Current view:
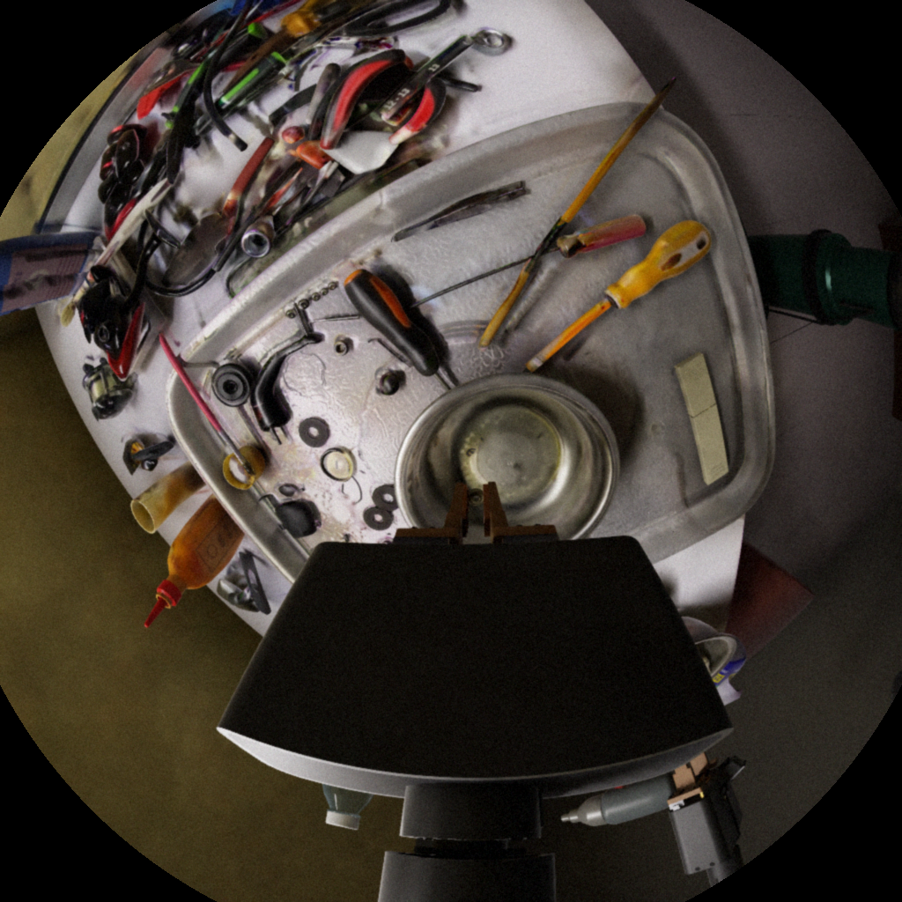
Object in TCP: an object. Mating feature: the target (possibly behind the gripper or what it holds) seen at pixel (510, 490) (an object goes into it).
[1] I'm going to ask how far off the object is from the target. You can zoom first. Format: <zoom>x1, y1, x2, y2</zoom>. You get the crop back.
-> <zoom>220, 250, 730, 760</zoom>
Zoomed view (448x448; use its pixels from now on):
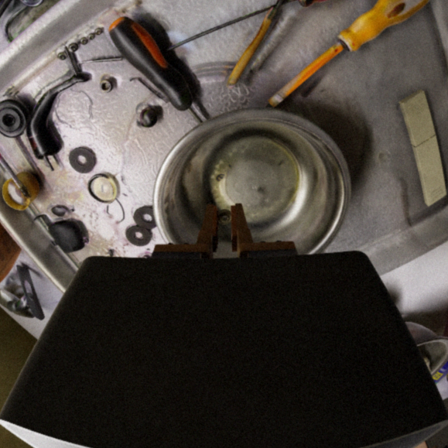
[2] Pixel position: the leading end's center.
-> (224, 215)
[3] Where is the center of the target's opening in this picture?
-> (255, 211)
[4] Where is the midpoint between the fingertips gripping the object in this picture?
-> (224, 212)
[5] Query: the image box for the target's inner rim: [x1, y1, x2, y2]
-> [161, 118, 343, 278]
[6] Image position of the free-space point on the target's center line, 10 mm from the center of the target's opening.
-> (256, 219)
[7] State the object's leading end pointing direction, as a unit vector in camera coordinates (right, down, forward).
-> [0.06, -0.42, 0.90]
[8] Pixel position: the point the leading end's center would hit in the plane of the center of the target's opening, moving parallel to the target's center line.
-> (224, 212)
